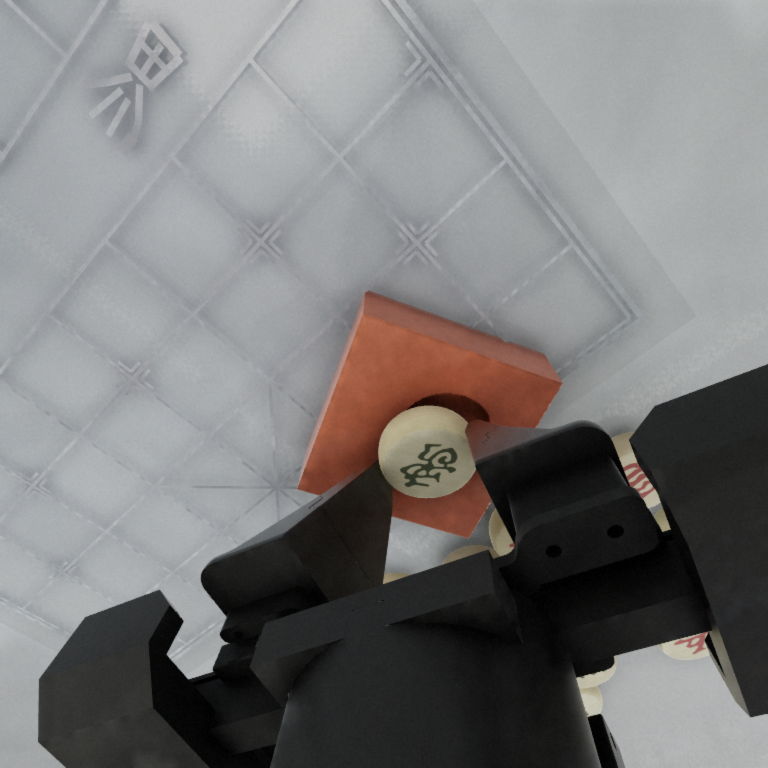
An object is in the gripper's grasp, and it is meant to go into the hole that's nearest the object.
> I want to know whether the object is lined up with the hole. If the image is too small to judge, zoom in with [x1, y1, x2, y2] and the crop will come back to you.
[280, 340, 490, 550]
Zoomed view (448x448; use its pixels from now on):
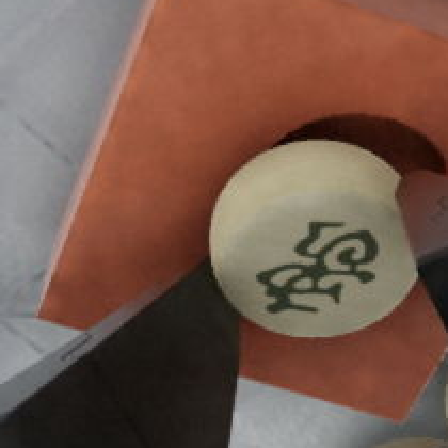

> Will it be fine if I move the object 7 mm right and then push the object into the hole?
No. Swing the object's tail end 6° toward the camera, pivoting on its leading end. Then make that move, and guide it straight in.

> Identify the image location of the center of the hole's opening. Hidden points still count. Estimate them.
[350, 204]

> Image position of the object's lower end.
[312, 215]

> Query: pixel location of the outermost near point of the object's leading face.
[299, 137]

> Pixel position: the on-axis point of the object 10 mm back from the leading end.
[317, 254]

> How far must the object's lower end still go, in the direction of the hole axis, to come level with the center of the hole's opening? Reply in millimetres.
2 mm

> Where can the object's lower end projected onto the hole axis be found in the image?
[351, 210]

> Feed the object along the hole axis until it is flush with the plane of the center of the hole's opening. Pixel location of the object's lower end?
[311, 209]

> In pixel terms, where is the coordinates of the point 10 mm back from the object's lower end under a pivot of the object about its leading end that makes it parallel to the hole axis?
[316, 249]
